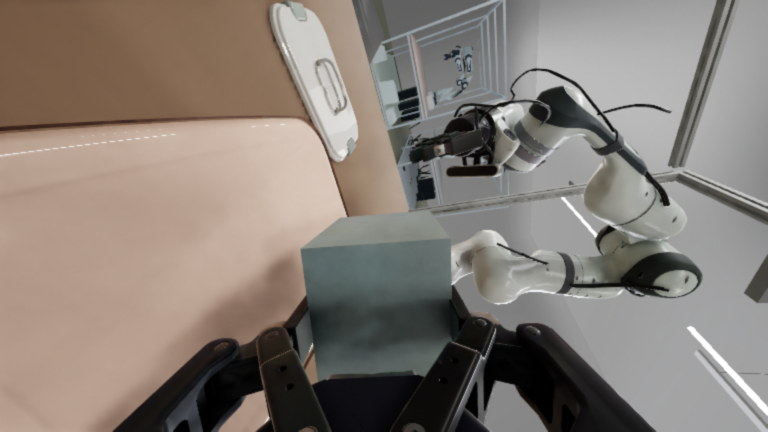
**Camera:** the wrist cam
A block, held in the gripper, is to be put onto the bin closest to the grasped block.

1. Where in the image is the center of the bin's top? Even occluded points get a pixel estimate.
[274, 251]
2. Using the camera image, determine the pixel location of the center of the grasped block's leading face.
[331, 288]
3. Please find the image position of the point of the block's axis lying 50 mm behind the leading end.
[399, 284]
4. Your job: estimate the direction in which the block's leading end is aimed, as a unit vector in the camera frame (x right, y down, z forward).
[-1.00, 0.07, 0.05]
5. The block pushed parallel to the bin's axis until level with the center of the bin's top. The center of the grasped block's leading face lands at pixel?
[283, 290]
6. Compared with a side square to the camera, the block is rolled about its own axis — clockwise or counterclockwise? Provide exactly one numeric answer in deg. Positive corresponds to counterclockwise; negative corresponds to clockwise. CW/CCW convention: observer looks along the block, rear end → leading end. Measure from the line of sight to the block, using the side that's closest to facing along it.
26
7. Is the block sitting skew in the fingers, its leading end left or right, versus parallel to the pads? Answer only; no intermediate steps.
left
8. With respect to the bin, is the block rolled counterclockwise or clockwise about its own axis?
clockwise
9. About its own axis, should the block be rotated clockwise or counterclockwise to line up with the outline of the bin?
counterclockwise
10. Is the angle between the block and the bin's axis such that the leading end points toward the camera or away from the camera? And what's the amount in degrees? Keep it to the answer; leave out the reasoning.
toward, 15°
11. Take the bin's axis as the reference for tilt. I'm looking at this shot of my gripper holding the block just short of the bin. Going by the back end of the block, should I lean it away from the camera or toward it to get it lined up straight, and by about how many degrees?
Toward the camera, 15°
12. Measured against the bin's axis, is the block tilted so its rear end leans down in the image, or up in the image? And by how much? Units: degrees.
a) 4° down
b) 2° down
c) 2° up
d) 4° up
b
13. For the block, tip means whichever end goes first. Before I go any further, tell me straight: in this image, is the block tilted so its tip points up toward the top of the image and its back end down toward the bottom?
Yes
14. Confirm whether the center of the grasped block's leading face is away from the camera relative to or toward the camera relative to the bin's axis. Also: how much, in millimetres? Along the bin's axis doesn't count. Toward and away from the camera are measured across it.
away, 10 mm
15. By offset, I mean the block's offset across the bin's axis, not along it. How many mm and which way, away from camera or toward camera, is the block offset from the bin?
10 mm away from the camera.
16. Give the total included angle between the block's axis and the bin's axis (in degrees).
15°
